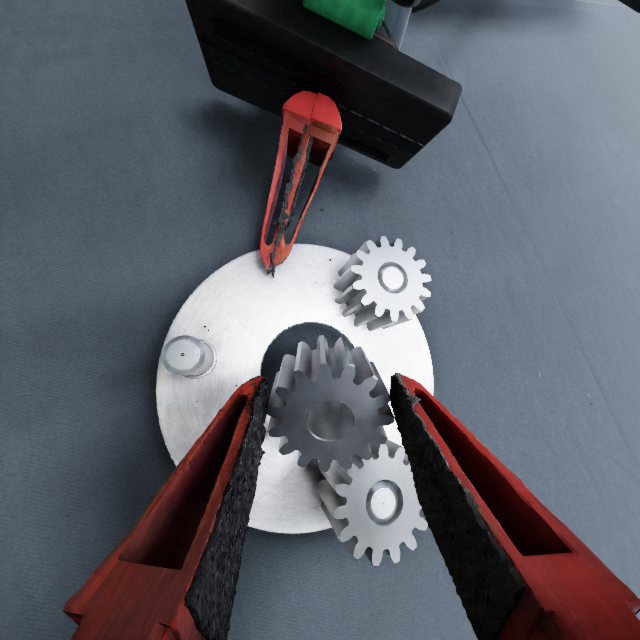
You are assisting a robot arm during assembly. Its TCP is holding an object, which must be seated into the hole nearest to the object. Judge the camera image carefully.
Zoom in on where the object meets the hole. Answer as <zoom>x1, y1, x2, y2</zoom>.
<zoom>190, 270, 440, 520</zoom>
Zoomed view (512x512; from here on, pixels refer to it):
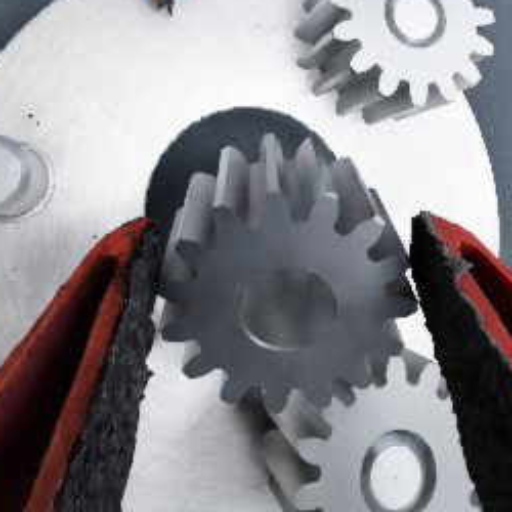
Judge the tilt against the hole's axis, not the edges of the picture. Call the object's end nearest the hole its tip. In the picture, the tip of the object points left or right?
right
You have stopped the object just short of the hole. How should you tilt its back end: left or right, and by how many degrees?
Right, 12°
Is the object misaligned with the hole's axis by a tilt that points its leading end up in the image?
yes
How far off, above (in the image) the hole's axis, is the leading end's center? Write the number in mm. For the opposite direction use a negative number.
-4
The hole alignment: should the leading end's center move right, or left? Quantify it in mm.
left, 1 mm
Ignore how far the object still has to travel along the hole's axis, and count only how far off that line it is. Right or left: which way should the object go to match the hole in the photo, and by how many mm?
Left, 1 mm
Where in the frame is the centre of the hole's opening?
[252, 211]
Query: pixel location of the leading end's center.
[279, 230]
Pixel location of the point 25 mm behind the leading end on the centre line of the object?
[287, 309]
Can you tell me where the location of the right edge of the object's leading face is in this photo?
[381, 240]
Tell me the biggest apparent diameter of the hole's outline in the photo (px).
216 px
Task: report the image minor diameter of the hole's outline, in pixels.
203 px
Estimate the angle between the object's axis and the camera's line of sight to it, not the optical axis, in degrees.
30°
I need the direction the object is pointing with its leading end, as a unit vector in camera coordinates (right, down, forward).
[-0.03, -0.28, 0.96]
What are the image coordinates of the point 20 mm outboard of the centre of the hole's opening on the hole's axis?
[275, 210]
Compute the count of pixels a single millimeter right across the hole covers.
4.1
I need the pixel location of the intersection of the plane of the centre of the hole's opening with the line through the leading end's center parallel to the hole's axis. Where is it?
[257, 228]
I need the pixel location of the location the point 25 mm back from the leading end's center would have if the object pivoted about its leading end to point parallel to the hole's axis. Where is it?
[322, 234]
